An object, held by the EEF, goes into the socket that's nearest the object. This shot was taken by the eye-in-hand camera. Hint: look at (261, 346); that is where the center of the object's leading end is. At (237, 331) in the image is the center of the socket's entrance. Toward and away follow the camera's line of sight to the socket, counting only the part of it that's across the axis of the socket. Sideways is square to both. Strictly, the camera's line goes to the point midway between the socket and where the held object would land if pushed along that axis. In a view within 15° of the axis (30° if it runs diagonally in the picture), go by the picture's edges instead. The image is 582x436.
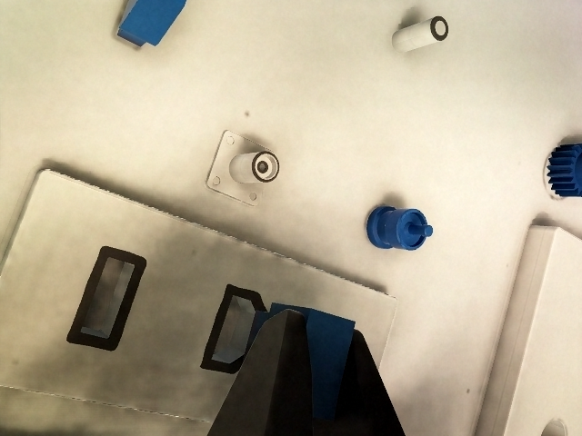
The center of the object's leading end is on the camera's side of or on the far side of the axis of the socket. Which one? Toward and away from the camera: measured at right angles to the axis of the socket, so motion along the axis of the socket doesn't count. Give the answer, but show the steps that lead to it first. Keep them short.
Leading end at (261, 346), socket at (237, 331)
Gap along the axis ≈ 20.0 mm
Pushed straight in, it lands at (227, 329)
Its miss has a component of 9.9 px towards the camera
Scale that way ≈ 3.17 px/mm
Offset = 9.9 / 3.17 = 3.1 mm
Answer: camera's side
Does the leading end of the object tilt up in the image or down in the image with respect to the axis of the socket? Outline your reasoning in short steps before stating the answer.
Leading end at (261, 346)
20 mm back along its center line: (304, 359)
If it were straight, that would be at (304, 368)
The difference has a component of 8.1 px up in the image
At about 4.75 px/mm, that's 8.1 / 4.75 = 1.7 mm
Its tail end leans asin(1.7 / 20) = 5° that way, so its leading end points down in the image
Answer: down
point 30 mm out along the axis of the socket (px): (292, 358)
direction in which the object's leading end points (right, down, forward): [-0.51, 0.06, 0.86]
